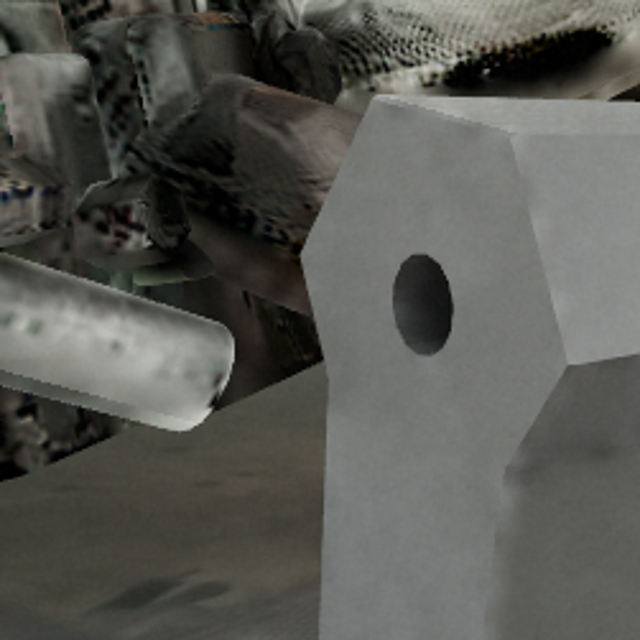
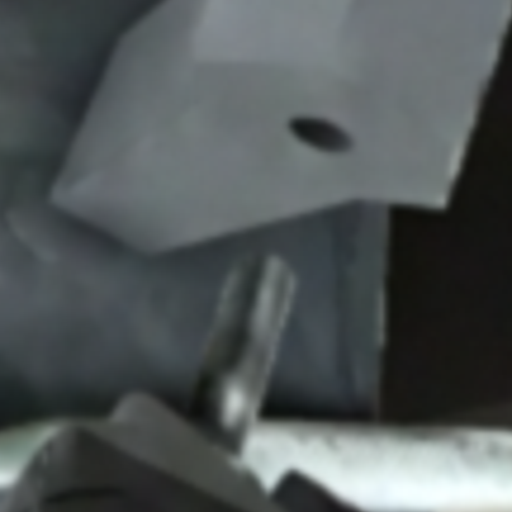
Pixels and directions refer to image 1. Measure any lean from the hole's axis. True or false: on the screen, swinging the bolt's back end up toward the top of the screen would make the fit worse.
True
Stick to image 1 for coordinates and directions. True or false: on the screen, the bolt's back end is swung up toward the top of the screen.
True
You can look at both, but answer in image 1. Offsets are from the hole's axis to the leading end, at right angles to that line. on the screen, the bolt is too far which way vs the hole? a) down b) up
a
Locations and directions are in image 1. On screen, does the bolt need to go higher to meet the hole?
Yes
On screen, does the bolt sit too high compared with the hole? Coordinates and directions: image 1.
No
